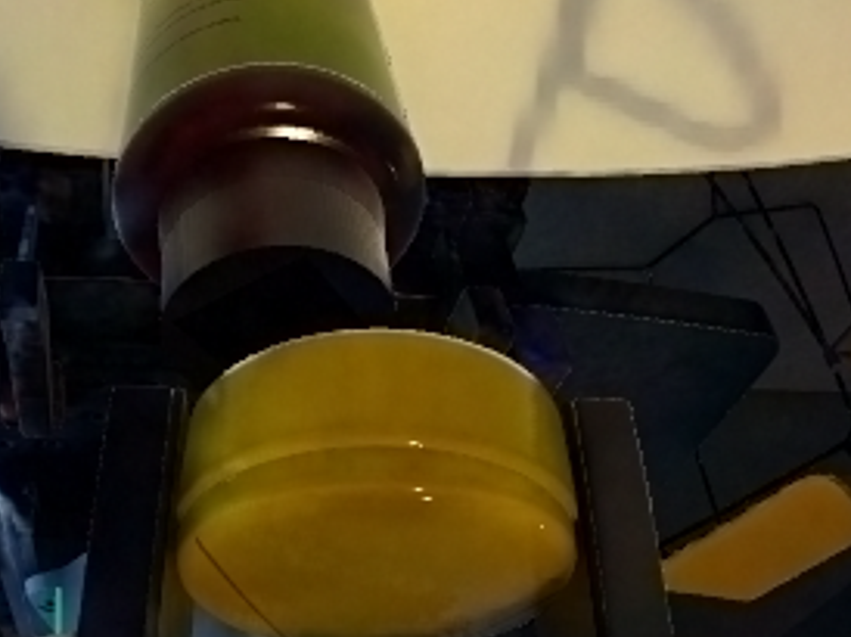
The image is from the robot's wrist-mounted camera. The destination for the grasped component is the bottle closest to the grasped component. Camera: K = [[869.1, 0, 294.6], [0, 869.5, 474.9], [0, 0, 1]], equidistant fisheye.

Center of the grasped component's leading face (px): (375, 451)
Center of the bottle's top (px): (279, 332)
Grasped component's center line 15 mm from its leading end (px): (376, 580)
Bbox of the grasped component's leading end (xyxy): [188, 328, 562, 536]
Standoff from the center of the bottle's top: 29 mm
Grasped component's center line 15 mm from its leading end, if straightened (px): (393, 578)
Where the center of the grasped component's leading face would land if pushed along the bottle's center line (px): (347, 262)

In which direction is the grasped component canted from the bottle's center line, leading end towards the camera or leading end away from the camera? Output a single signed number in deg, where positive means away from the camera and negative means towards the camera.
-1

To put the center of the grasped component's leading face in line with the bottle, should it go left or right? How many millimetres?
Left, 10 mm

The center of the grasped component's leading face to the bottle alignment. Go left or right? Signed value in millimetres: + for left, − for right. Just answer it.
+10

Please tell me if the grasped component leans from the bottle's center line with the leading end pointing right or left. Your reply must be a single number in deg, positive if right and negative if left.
+6

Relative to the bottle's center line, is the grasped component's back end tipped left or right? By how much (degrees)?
Left, 6°

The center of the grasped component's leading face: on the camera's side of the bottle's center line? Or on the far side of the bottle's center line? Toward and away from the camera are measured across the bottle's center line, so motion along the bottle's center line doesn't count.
Camera's side

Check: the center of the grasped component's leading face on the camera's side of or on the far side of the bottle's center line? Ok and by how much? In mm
Camera's side, 12 mm
